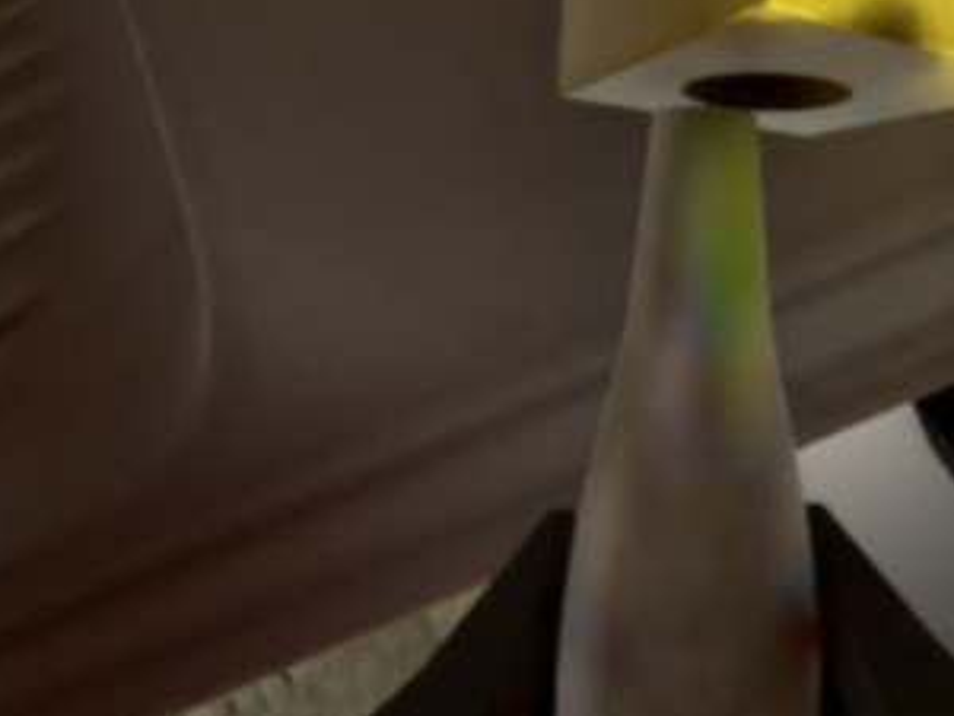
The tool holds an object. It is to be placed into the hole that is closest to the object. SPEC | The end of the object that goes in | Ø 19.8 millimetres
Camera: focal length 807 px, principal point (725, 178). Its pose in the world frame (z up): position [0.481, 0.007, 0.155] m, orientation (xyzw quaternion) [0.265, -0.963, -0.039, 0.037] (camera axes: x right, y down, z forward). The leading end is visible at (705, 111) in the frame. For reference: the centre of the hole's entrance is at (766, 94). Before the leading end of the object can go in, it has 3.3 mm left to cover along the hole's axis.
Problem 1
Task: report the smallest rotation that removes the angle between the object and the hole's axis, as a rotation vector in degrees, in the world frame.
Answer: [5, 3, -1]
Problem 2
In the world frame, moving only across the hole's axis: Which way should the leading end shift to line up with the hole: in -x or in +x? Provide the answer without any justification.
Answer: -x
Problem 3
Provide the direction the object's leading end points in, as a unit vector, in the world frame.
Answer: [0.48, -0.87, -0.12]
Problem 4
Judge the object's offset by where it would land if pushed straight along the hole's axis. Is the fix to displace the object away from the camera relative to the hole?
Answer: Yes
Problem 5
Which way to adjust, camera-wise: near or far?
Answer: Far.
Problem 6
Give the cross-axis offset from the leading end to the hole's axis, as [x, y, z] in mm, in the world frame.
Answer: [-6.9, -2.9, -3.6]
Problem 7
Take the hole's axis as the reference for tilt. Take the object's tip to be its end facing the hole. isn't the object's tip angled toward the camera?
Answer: yes
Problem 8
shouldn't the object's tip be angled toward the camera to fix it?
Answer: no
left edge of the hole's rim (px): (681, 91)
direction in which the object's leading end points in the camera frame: [0.03, -1.00, 0.03]
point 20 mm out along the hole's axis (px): (762, 260)
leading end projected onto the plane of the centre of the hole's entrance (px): (706, 84)
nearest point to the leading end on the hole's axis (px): (766, 120)
